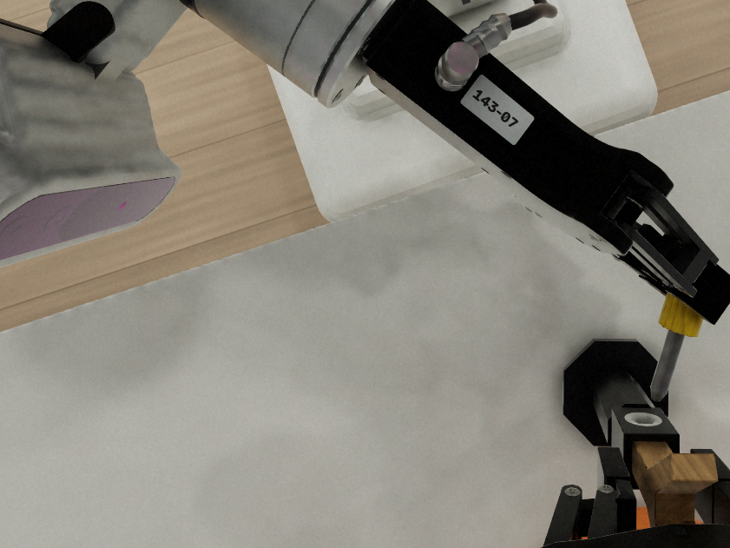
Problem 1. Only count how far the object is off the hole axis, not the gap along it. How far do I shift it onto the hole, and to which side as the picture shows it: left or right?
4.5 mm to the left
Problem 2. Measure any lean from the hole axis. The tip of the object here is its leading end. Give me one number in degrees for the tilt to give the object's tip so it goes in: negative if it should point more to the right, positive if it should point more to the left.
-16.1°
